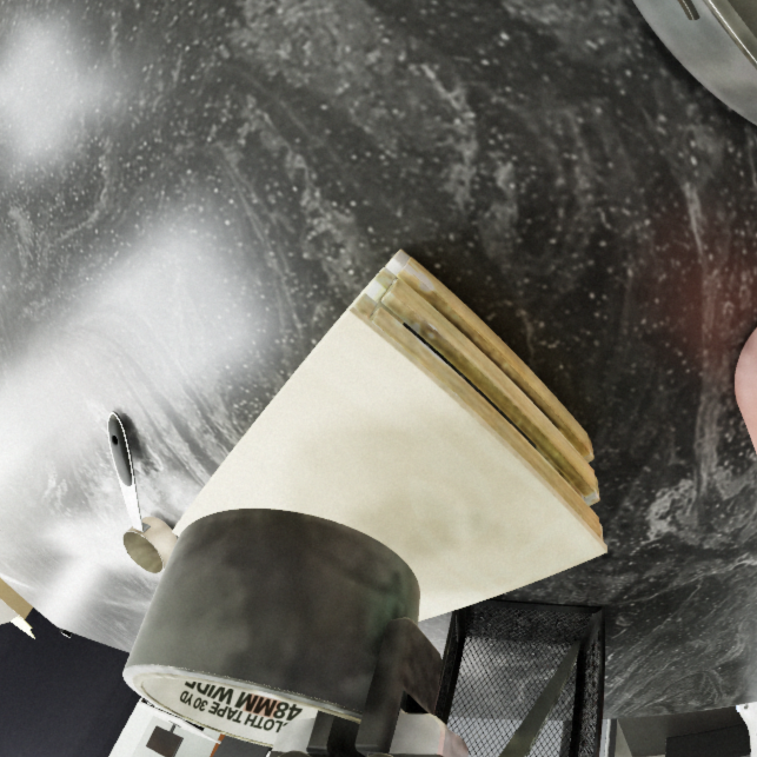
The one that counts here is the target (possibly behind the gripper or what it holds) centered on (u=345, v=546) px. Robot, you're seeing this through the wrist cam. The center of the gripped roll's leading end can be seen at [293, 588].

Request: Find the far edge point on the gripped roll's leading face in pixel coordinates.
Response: [278, 634]
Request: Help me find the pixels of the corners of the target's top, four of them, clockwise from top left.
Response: [350, 305], [609, 552], [342, 644], [170, 532]
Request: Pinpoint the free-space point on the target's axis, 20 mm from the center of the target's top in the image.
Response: [328, 589]
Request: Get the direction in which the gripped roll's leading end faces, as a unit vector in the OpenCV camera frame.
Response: [0.16, -0.69, 0.70]
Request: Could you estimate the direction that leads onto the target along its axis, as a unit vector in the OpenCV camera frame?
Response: [0.32, -0.67, 0.67]
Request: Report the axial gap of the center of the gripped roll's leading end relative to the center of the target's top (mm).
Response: 26
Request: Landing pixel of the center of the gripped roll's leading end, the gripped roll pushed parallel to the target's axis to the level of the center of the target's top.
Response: [319, 533]
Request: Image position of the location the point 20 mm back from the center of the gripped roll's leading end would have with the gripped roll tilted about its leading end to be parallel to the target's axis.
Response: [271, 637]
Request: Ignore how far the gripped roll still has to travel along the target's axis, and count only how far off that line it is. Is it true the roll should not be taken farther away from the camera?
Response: No
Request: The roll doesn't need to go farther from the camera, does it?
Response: Yes, it does.
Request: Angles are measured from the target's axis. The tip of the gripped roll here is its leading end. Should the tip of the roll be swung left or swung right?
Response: It should be swung right.
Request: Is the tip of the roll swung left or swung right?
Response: It's swung left.
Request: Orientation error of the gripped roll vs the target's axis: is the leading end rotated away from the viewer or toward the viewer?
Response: Away
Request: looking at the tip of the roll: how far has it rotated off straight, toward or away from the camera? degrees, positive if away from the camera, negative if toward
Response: +3°
